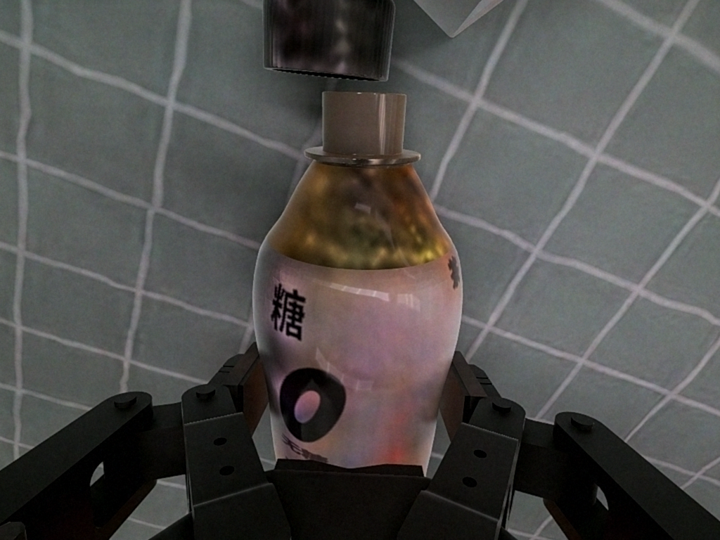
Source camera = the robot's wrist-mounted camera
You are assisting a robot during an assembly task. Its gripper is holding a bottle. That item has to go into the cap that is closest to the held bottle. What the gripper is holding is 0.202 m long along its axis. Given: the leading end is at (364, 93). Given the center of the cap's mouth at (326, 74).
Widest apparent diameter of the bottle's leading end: 84 px
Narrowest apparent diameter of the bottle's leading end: 3 px
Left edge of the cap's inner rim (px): (271, 69)
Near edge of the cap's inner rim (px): (323, 72)
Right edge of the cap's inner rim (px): (380, 80)
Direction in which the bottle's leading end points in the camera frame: [0.03, -0.92, -0.39]
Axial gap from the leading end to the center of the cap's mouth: 3 mm
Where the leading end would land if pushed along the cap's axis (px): (365, 78)
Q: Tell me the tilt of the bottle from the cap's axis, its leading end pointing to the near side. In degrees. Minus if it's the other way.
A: -2
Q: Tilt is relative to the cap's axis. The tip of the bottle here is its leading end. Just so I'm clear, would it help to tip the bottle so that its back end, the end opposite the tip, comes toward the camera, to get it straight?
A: No
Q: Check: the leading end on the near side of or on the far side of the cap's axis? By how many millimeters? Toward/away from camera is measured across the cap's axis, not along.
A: Hard to tell from this view: somewhere between 15 mm to the near side and 3 mm to the far side. A closer look or another angle would help.
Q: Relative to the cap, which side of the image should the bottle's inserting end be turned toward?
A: Right
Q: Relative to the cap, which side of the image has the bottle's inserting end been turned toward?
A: Left
